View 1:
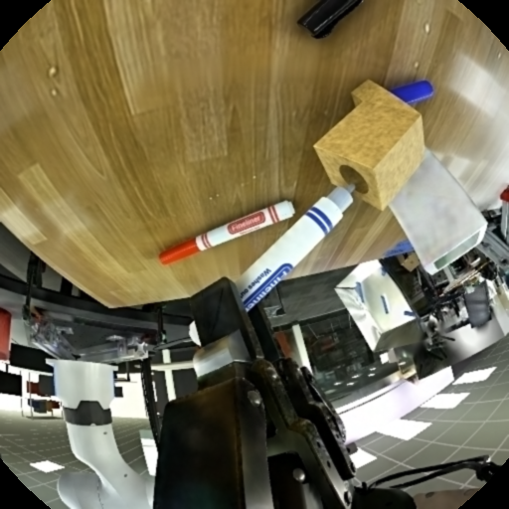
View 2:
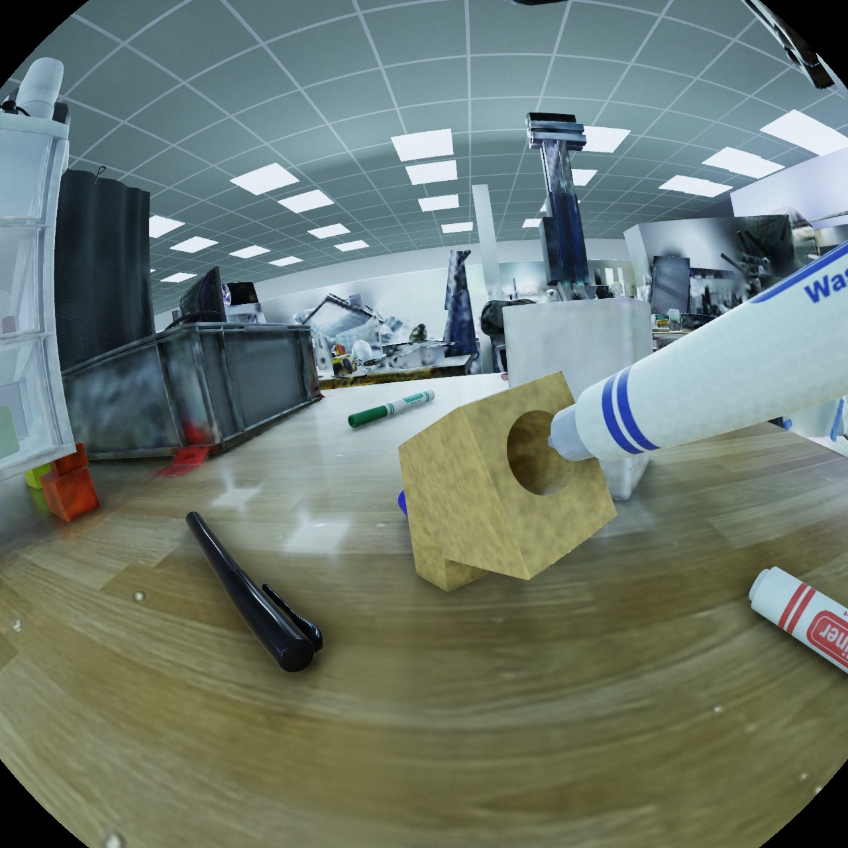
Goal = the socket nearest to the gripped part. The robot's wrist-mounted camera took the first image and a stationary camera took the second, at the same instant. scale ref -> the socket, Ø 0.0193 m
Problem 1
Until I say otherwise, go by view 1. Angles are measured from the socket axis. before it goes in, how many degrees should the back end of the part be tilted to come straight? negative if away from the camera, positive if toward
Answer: -4°
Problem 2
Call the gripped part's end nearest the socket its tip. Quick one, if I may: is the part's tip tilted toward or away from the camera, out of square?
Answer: Away
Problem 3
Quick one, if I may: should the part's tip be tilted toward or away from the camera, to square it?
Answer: Toward
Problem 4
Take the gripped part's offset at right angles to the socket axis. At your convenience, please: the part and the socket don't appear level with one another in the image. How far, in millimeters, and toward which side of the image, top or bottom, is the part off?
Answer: Toward the bottom, 2 mm
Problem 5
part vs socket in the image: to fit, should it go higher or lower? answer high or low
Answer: high
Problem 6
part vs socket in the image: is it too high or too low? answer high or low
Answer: low
